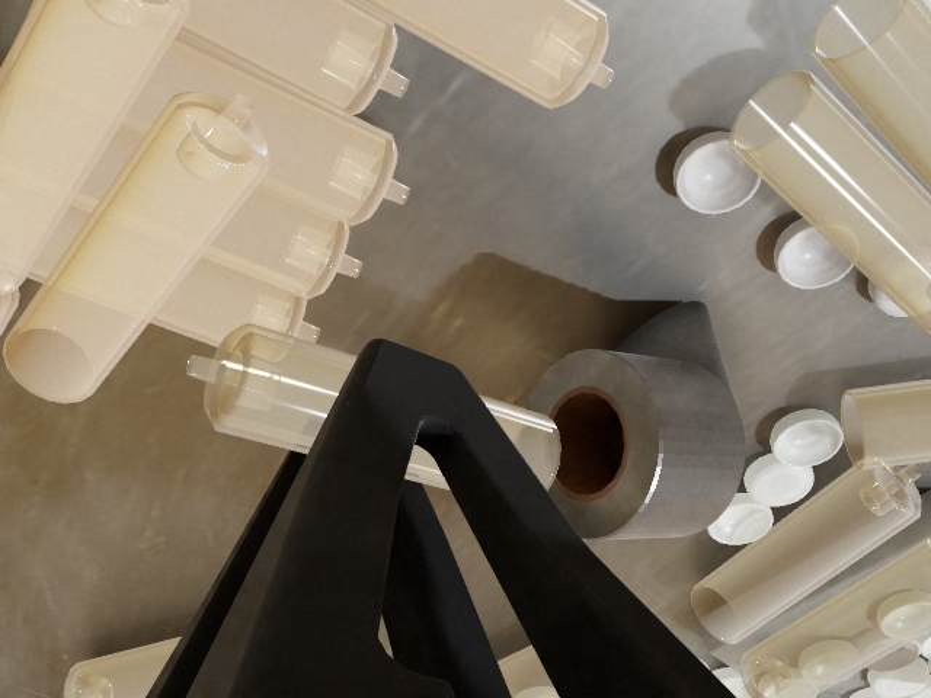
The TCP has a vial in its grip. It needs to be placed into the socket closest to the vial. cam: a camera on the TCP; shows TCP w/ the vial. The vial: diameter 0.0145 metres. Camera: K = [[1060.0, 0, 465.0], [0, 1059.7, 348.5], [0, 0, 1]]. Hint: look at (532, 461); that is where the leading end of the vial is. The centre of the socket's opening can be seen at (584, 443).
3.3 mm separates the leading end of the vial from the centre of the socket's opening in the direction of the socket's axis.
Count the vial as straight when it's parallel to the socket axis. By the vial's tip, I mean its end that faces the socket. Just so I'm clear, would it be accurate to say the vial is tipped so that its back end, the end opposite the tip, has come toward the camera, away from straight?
No

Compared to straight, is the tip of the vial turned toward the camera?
Yes

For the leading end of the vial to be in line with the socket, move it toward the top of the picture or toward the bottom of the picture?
up

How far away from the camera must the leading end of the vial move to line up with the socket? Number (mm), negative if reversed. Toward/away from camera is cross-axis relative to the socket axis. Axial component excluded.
-7.3

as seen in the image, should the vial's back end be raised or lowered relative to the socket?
it should be lowered.

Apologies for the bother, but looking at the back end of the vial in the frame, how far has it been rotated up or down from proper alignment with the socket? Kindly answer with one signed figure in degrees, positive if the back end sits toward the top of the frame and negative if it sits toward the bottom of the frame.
+11°

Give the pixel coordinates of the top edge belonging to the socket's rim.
(586, 392)

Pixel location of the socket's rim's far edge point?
(547, 442)

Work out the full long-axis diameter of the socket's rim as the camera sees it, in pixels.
103 px

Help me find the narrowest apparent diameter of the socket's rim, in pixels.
75 px

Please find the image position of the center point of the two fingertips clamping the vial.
(382, 393)

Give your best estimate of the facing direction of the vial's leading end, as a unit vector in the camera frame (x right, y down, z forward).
[0.83, 0.28, 0.49]

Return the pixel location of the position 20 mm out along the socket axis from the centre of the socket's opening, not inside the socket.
(484, 438)

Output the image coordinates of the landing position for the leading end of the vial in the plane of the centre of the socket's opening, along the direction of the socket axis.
(548, 462)

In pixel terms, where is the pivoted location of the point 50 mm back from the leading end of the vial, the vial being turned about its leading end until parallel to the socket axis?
(235, 452)
